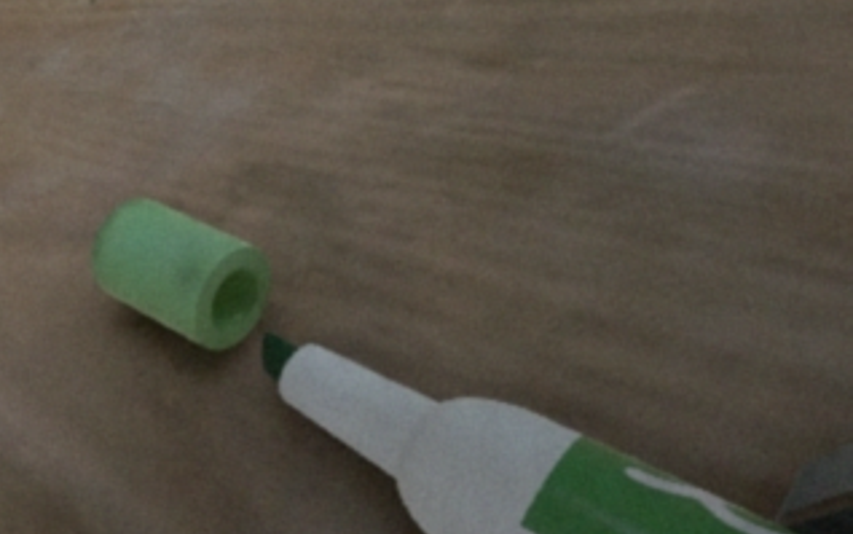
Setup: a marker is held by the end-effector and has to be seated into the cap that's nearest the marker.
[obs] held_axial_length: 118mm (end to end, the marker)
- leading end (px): (262, 342)
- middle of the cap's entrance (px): (235, 299)
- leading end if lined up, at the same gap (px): (272, 318)
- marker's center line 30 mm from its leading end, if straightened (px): (494, 469)
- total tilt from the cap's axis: 2°
